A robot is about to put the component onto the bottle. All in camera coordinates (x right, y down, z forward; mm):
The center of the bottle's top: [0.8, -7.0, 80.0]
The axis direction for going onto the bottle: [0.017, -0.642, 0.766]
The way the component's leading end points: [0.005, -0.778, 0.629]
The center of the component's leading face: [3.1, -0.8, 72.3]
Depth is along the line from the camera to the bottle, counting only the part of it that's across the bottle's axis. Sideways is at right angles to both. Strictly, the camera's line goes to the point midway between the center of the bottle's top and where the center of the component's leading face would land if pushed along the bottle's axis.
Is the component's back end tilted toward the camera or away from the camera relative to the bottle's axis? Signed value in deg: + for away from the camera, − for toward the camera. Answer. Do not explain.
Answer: +11

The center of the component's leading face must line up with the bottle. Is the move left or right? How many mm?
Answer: 2.5 mm left

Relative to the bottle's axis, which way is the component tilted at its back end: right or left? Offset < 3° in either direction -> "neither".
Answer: neither
